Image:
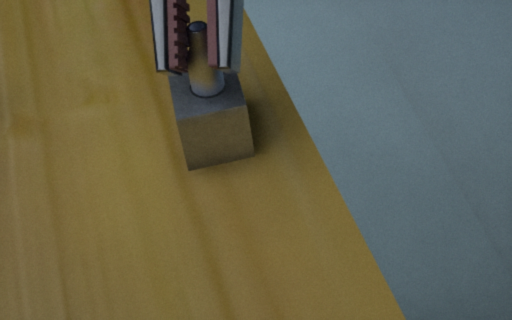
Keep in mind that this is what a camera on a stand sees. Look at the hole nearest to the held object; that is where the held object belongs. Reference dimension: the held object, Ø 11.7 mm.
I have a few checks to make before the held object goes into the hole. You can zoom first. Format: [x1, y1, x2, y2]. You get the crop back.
[130, 0, 260, 130]
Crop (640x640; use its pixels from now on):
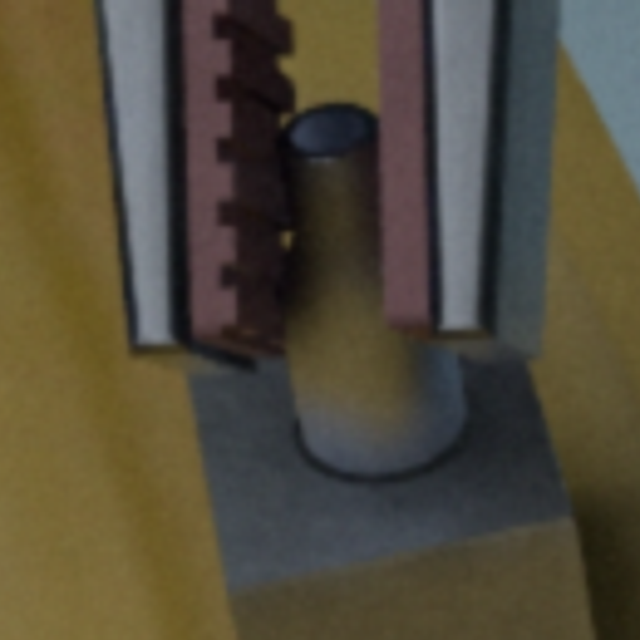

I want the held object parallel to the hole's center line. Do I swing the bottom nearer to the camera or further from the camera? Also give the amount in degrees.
2° further

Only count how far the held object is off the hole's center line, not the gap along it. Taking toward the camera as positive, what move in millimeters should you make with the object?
-1.7 mm

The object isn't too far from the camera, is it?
No, it isn't.
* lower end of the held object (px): (385, 425)
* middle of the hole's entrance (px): (387, 422)
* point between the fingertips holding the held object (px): (340, 311)
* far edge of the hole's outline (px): (375, 364)
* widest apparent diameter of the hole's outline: 191 px
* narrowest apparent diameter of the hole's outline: 119 px
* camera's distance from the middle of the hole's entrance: 28.9 cm
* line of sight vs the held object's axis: 53°
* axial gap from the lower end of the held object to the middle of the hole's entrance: 1.1 mm
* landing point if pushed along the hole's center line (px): (387, 437)
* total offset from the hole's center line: 1.7 mm
